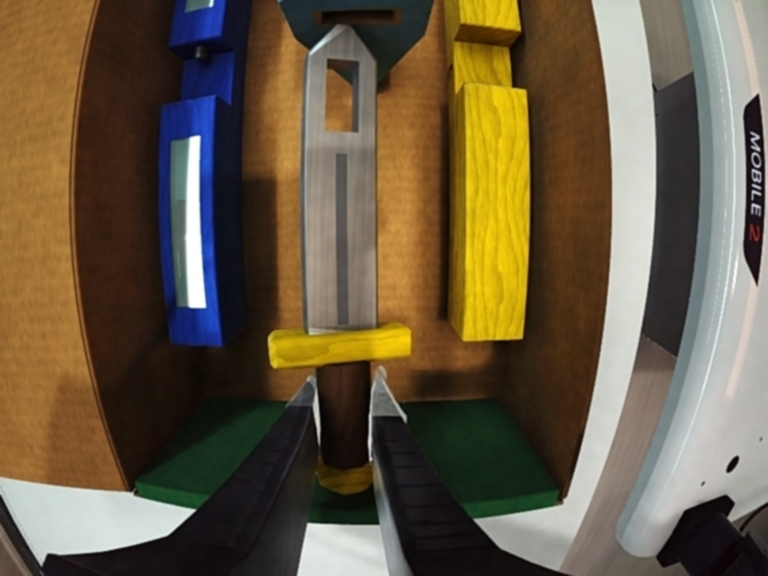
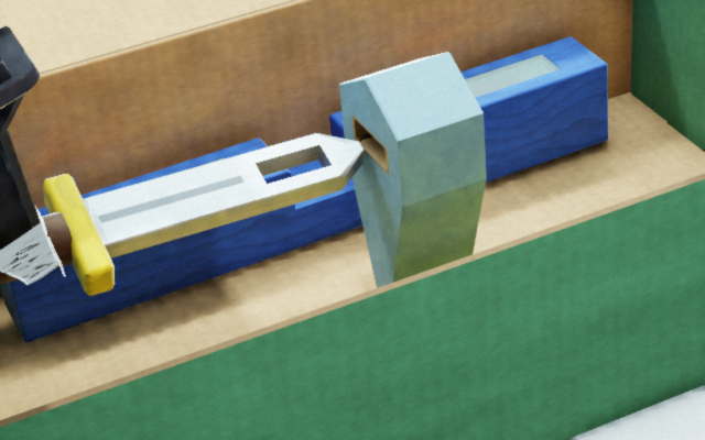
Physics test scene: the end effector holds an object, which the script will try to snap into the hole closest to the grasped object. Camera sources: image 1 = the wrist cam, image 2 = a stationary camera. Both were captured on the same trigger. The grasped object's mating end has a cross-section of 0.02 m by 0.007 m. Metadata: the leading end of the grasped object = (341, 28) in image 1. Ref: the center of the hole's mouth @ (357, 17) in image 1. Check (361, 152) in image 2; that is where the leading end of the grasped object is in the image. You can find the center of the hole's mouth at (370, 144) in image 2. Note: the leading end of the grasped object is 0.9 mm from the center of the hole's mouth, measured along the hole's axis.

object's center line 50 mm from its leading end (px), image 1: (338, 192)
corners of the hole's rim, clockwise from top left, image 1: (317, 12), (396, 9), (395, 23), (321, 26)
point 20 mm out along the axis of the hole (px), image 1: (357, 78)
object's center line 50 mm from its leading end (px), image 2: (211, 195)
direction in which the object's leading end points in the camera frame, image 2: [0.90, -0.27, 0.33]
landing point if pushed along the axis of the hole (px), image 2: (364, 151)
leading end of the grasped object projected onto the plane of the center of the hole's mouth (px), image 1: (341, 26)
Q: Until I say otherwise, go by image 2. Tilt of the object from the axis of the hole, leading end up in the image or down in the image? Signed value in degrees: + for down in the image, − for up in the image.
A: 1.9
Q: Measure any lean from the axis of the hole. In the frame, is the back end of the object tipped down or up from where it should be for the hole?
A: up
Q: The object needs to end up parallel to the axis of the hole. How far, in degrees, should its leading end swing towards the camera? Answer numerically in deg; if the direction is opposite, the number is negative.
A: 0.6
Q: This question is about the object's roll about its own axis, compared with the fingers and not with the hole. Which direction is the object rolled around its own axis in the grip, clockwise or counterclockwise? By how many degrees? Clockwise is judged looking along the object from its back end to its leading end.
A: clockwise, 17.5 degrees
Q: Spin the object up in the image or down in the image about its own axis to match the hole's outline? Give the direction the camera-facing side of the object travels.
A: up
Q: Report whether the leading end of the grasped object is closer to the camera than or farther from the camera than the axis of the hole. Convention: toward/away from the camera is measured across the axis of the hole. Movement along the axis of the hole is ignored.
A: farther
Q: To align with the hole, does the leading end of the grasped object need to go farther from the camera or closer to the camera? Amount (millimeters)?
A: closer, 6.9 mm
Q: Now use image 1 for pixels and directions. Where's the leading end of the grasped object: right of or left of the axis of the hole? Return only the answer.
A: left
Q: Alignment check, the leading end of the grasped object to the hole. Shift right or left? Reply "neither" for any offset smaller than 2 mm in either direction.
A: right
